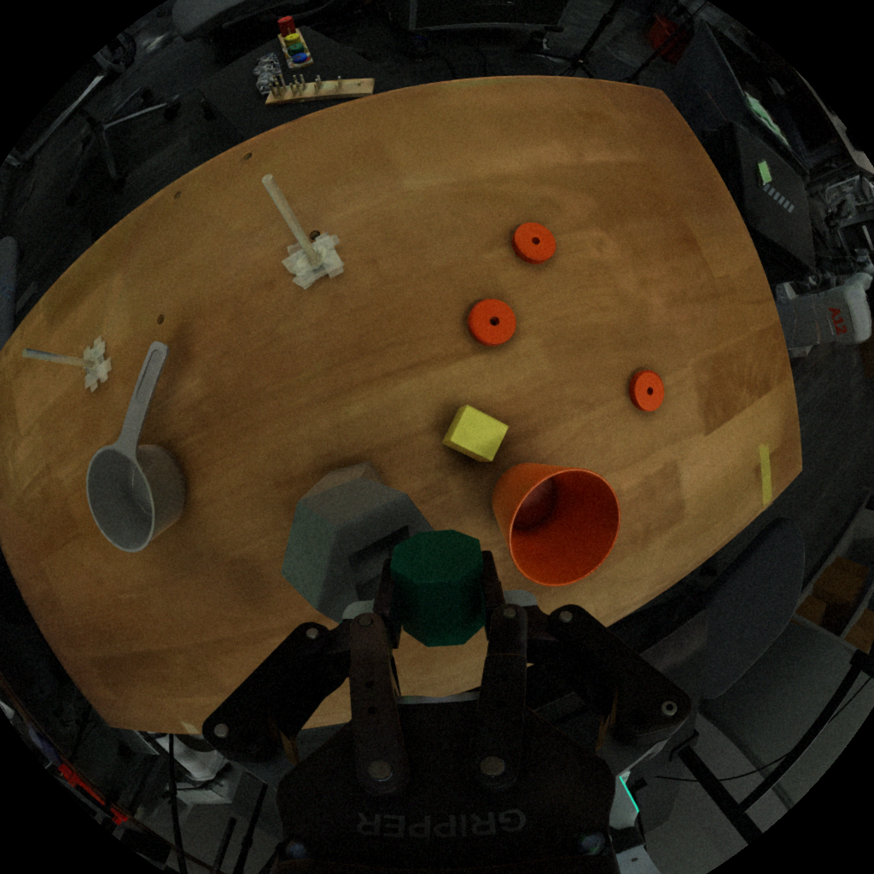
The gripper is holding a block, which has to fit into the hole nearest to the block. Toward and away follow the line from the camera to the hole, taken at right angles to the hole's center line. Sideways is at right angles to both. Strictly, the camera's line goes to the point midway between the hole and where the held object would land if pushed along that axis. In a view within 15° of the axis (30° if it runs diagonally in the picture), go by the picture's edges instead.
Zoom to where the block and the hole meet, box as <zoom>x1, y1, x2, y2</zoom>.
<zoom>280, 440, 510, 670</zoom>
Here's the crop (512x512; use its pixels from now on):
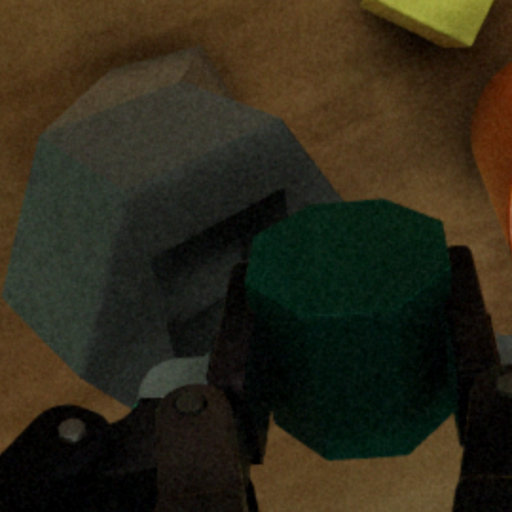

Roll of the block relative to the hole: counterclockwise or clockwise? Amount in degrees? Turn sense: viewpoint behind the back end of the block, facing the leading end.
Counterclockwise, 1 degree
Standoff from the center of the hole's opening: 22.4 mm
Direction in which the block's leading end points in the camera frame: [-0.71, -0.12, 0.69]
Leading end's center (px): (293, 293)

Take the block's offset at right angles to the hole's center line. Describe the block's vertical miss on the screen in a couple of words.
Too far up

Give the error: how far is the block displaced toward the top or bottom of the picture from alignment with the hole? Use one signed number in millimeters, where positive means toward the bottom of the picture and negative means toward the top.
-6.5 mm

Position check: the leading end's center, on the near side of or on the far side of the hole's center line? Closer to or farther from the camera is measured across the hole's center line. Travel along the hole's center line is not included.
Near side
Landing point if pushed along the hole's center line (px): (227, 255)
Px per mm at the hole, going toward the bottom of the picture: 4.1
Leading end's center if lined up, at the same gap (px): (299, 330)
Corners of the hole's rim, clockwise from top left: (150, 258), (284, 186), (301, 315), (184, 392)
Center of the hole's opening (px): (233, 291)
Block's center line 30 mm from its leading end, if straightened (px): (403, 350)
